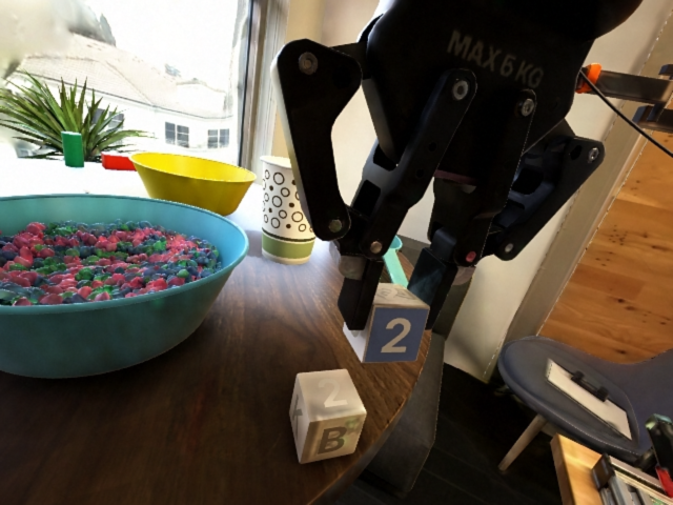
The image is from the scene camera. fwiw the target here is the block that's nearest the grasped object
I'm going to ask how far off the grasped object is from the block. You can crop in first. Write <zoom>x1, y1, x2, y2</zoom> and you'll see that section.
<zoom>240, 250, 440, 450</zoom>
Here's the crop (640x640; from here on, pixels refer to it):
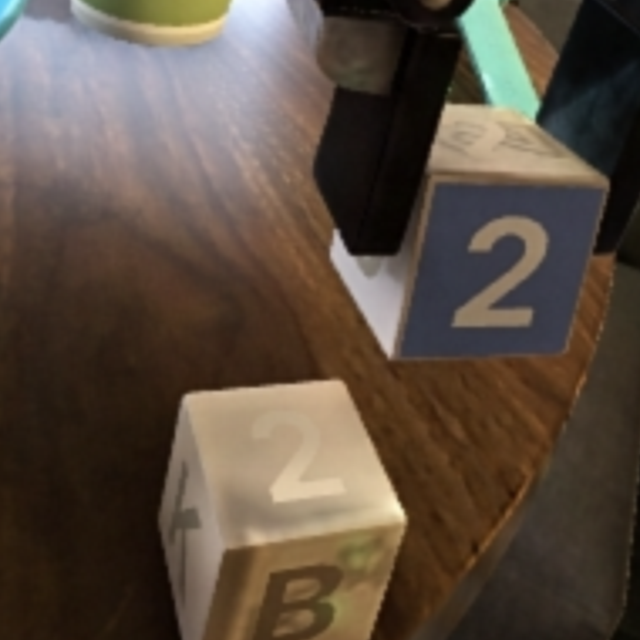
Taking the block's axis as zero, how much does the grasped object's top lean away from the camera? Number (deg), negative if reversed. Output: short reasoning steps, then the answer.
If it were straight, the grasped object would be seen about 54° from end-on
It's seen about 61° from end-on
Its top leans 61 - 54 = 7° away from the camera, so its lower end points towards the camera
=> 7
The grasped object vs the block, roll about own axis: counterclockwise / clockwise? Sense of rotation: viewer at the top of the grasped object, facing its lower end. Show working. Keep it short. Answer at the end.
Across its lower end, its midline runs from (355, 306) to (521, 303)
Matched to the block, that would run from (357, 310) to (518, 300)
So it's rolled about 4° clockwise
=> clockwise
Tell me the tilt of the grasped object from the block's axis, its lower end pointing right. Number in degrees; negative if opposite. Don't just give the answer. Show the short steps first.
Lower end at (440, 305)
20 mm back along its center line: (465, 191)
If it were straight, that would be at (473, 200)
The difference has a component of 9.1 px left
At about 6.61 px/mm, that's 9.1 / 6.61 = 1.4 mm
Its top leans asin(1.4 / 20) = 4° that way, so its lower end points right
=> 4
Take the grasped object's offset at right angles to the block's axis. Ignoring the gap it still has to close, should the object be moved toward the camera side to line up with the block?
Yes
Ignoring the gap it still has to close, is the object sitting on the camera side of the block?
No
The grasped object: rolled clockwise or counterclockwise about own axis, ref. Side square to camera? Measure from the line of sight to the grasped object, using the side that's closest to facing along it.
counterclockwise
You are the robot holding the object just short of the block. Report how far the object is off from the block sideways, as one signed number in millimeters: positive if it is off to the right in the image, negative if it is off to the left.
+16.3 mm
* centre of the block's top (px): (290, 452)
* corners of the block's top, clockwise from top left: (181, 390), (344, 375), (411, 520), (222, 550)
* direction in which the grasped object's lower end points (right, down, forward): [-0.16, 0.96, 0.23]
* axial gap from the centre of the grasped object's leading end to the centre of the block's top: 24.8 mm
